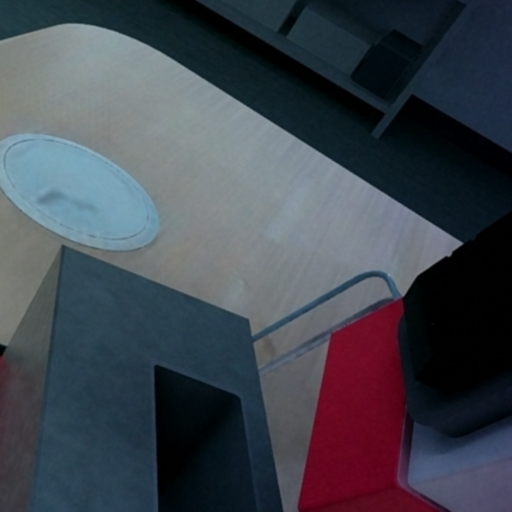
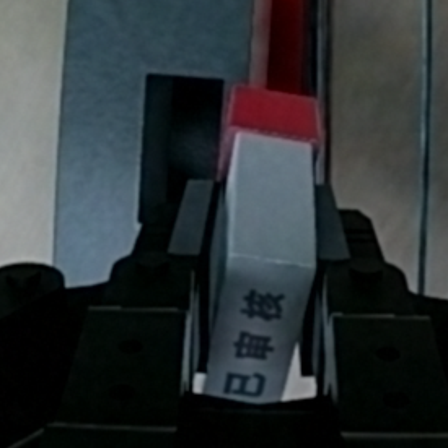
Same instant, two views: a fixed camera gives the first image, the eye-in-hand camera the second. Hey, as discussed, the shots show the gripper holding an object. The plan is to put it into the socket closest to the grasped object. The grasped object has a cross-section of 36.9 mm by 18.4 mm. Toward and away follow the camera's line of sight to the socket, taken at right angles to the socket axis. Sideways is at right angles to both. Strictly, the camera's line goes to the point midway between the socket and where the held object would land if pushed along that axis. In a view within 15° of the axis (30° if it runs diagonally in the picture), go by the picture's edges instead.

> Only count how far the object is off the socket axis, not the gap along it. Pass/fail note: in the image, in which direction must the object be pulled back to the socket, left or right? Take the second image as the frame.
Left
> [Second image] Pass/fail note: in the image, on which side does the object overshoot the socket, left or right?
Right
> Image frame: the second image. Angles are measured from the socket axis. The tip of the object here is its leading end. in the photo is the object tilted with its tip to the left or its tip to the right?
left
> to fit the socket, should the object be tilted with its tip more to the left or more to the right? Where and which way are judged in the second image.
right
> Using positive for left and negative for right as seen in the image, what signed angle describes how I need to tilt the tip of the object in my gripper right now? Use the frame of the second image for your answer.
-3°
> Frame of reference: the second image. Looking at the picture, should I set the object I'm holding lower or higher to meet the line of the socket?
higher
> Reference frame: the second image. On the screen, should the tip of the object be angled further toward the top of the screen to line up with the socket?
No
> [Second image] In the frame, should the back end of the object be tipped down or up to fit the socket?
up
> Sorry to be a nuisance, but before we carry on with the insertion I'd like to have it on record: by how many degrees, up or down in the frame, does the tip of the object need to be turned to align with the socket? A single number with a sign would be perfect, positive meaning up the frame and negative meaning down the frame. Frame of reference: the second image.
-22°
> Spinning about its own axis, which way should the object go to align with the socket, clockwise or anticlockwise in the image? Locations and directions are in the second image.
It should go anticlockwise.
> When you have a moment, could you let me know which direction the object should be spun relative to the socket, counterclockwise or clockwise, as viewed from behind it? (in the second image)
Counterclockwise
